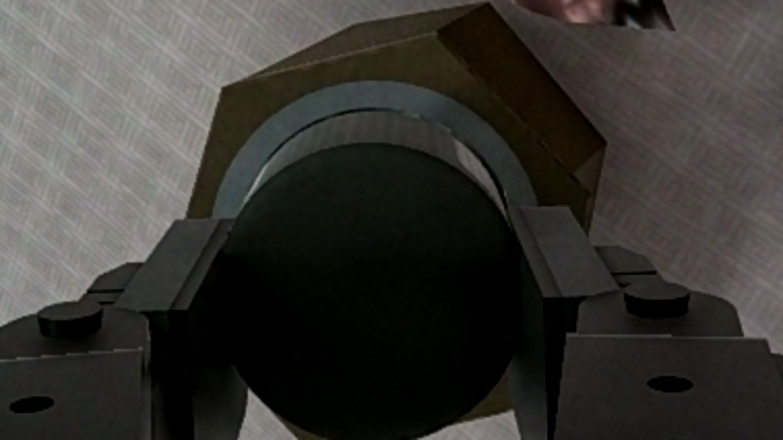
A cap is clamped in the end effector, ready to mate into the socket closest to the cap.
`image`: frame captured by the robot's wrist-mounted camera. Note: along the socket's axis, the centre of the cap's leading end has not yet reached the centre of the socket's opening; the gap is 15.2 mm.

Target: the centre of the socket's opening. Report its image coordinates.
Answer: (375, 247)
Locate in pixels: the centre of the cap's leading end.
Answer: (374, 242)
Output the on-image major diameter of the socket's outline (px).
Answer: 282
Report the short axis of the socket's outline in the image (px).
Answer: 278
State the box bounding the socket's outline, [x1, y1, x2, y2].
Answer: [235, 107, 516, 387]
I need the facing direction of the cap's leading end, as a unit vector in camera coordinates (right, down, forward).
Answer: [0.03, -0.10, 0.99]
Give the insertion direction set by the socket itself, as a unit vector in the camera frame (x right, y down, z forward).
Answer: [0.04, -0.03, 1.00]
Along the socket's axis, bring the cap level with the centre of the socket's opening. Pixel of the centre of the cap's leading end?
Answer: (378, 221)
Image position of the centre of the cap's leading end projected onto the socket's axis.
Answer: (371, 271)
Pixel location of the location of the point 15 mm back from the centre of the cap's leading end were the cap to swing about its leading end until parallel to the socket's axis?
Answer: (369, 267)
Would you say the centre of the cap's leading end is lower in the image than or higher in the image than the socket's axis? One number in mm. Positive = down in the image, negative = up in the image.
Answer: -3.4
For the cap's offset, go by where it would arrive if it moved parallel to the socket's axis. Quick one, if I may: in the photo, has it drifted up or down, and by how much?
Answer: Up, 3.4 mm
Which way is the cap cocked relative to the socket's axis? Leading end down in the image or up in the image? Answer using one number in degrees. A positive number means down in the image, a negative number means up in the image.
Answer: -4
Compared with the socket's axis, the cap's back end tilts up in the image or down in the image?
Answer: Down
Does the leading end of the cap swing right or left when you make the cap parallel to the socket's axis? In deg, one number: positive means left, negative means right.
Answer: -1
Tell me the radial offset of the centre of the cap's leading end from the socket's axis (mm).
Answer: 3.4
